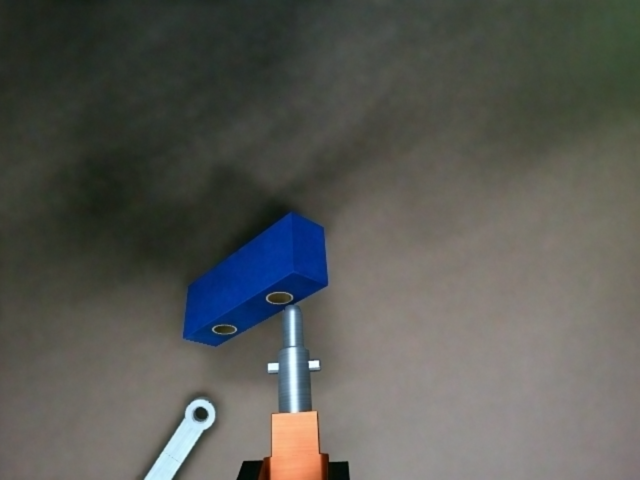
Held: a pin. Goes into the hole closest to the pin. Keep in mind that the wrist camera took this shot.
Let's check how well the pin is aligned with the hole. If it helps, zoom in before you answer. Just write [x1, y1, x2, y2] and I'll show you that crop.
[240, 260, 370, 390]
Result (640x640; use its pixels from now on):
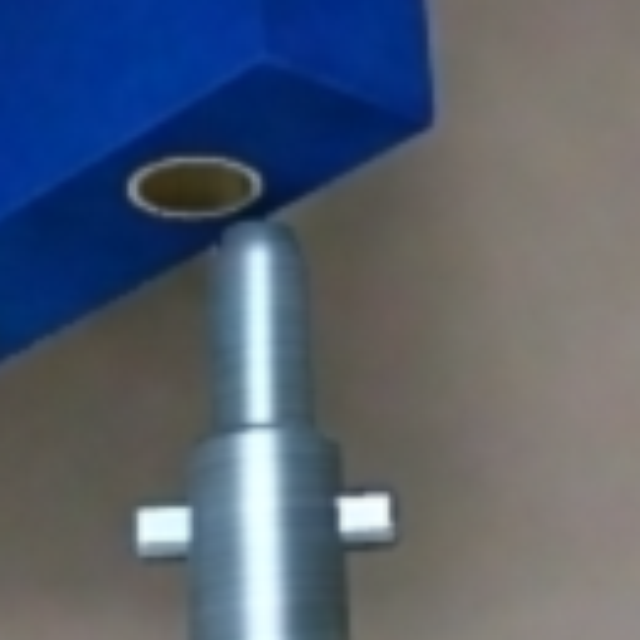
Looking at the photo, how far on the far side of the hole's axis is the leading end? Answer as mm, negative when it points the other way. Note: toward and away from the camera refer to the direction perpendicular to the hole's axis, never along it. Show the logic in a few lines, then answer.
Leading end at (257, 229), hole at (195, 187)
Gap along the axis ≈ 3.1 mm
Pushed straight in, it lands at (256, 195)
Its miss has a component of 9.9 px further from the camera
Scale that way ≈ 5.52 px/mm
Offset = 9.9 / 5.52 = 1.8 mm
Answer: +1.8
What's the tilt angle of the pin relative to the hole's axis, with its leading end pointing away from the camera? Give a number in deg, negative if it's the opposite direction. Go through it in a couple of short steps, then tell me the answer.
If it were straight, the pin would be seen about 64° from end-on
It's seen about 69° from end-on
Its tail end leans 69 - 64 = 5° further from the camera, so its leading end points nearer to the camera
Answer: -5
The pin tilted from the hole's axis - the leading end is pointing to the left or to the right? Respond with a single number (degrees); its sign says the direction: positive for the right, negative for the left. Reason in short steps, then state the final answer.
Leading end at (257, 229)
30 mm back along its center line: (268, 607)
If it were straight, that would be at (270, 599)
The difference has a component of 1.7 px to the left
At about 13.49 px/mm, that's 1.7 / 13.49 = 0.1 mm
Its tail end leans asin(0.1 / 30) = 0° that way
Answer: 0
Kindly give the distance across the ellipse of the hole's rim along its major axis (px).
117 px
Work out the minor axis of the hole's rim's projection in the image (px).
53 px
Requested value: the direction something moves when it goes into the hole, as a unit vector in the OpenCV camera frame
[-0.06, -0.83, 0.55]
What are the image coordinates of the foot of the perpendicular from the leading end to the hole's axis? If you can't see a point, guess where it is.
(195, 222)
